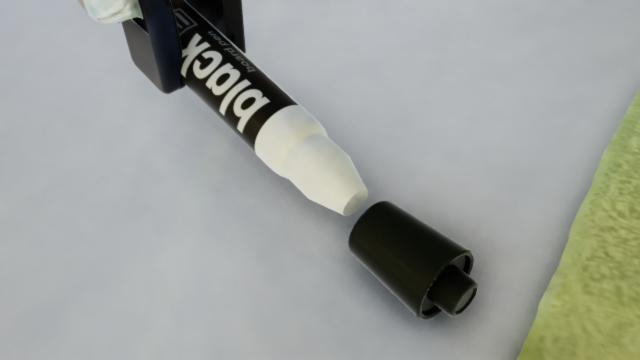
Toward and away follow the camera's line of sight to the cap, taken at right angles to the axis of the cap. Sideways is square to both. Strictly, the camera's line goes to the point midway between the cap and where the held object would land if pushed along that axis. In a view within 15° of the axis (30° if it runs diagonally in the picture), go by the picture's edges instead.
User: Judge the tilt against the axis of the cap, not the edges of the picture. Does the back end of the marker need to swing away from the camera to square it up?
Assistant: Yes
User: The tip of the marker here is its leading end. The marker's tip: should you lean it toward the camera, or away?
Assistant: toward
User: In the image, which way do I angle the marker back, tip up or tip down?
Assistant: Tip up
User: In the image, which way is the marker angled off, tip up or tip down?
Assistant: Tip down
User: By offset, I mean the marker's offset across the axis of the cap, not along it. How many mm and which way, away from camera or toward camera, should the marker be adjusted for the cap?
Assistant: 3.3 mm away from the camera.
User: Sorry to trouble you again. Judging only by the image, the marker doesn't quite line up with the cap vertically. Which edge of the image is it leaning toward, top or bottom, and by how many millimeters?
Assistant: Top, 2.4 mm
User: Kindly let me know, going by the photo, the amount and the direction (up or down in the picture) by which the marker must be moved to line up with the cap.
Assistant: Down, 2.4 mm
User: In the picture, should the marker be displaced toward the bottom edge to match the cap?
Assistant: Yes
